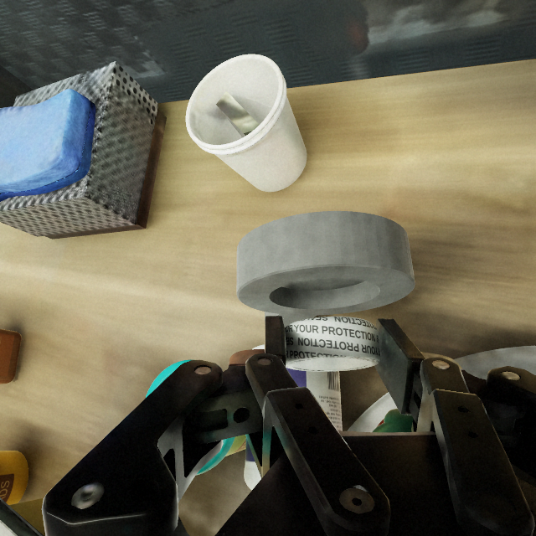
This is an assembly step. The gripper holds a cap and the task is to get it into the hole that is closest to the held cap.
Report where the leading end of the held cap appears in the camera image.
[328, 328]

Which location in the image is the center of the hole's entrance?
[323, 295]

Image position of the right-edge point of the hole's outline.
[379, 292]

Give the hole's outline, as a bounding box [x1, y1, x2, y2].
[269, 278, 380, 309]

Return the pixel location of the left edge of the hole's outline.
[269, 299]

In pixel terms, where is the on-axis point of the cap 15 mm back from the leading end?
[330, 364]

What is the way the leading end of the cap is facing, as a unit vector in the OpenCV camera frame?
[-0.01, -0.92, 0.39]

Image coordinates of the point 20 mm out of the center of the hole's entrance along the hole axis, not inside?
[327, 343]

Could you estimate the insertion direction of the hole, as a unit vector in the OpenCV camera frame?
[-0.02, -0.94, 0.34]

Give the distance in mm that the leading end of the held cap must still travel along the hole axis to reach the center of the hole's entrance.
12 mm

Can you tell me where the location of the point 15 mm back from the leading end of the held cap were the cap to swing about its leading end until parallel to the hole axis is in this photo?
[330, 364]

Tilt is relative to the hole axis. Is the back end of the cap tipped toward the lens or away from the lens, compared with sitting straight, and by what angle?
Toward the lens, 2.9°

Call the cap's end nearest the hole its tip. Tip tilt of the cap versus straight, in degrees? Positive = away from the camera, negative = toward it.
+2.9°

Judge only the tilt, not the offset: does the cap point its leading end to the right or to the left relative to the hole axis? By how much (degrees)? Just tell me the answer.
right, 0.3°

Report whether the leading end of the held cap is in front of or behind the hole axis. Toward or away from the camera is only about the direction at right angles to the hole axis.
behind

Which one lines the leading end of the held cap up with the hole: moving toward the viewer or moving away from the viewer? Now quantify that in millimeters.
toward, 6 mm

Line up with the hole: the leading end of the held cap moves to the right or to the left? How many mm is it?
left, 1 mm
